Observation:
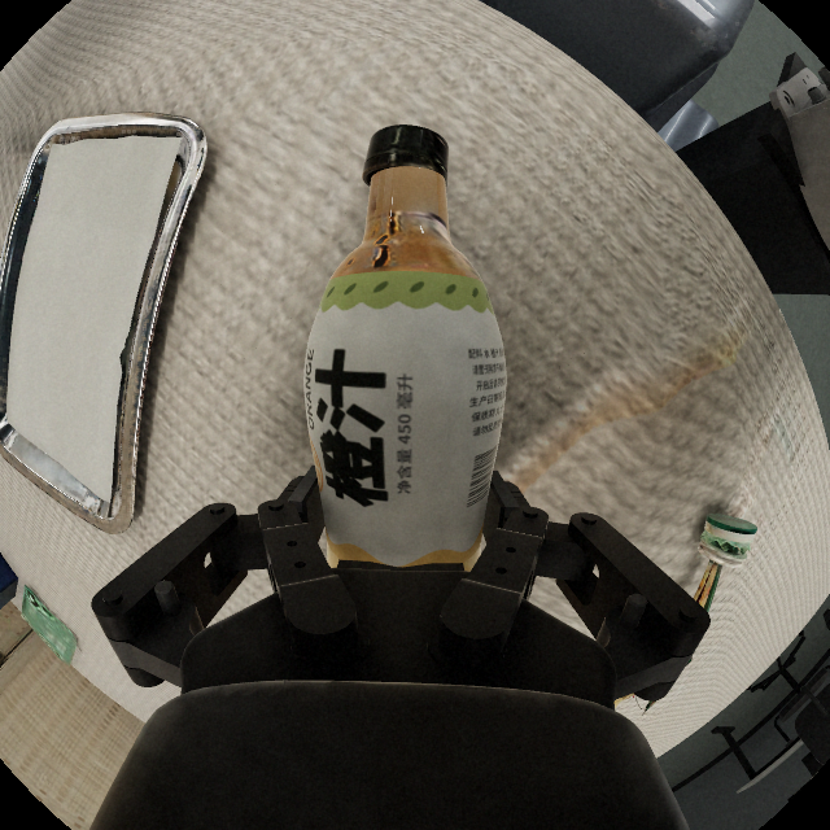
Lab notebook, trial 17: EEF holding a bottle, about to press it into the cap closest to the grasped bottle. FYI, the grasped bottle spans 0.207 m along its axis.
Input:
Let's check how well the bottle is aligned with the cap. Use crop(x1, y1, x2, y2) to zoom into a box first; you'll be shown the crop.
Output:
crop(340, 110, 680, 450)
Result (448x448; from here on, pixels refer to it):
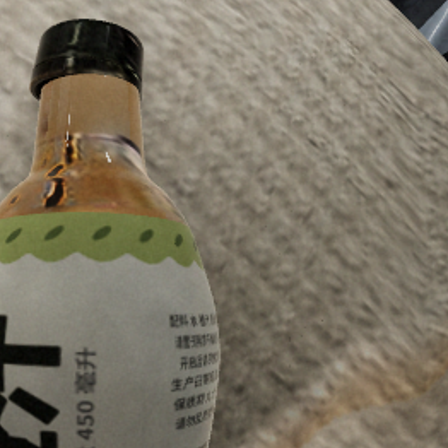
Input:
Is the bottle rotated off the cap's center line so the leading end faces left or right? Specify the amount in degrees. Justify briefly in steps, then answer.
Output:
Leading end at (90, 93)
50 mm back along its center line: (87, 273)
If it were straight, that would be at (68, 272)
The difference has a component of 18.4 px right
At about 3.85 px/mm, that's 18.4 / 3.85 = 4.8 mm
Its rear end leans asin(4.8 / 50) = 6° that way, so its leading end points left
Answer: 6° left
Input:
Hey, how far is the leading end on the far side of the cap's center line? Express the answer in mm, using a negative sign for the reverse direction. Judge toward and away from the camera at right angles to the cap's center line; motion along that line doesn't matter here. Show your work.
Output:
Leading end at (90, 93), cap at (85, 95)
Gap along the axis ≈ 2.0 mm
Pushed straight in, it lands at (90, 87)
Its miss has a component of 9.3 px toward the camera
Scale that way ≈ 1.31 px/mm
Offset = 9.3 / 1.31 = 7.1 mm
Answer: -7.1
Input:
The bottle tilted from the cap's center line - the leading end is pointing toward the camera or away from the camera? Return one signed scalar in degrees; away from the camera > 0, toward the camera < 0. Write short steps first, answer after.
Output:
If it were straight, the bottle would be seen about 68° from end-on
It's seen about 67° from end-on
Its rear end leans 68 - 67 = 1° toward the camera, so its leading end points away from the camera
Answer: 1
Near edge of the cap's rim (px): (87, 76)
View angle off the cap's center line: 68°
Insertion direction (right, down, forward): [0.11, -0.97, -0.23]
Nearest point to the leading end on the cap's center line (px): (84, 101)
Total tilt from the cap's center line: 6°
